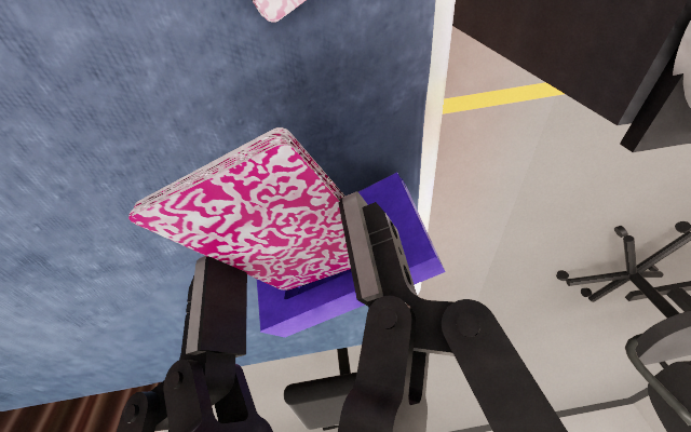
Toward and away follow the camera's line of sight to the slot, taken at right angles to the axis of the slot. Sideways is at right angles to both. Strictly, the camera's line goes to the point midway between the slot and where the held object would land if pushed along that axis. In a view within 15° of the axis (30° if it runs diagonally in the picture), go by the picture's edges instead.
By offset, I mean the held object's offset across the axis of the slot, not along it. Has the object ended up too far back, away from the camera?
No

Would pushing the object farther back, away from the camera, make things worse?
No

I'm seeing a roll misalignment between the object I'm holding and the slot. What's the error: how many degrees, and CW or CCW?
4° CW

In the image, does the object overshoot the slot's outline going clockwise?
Yes.
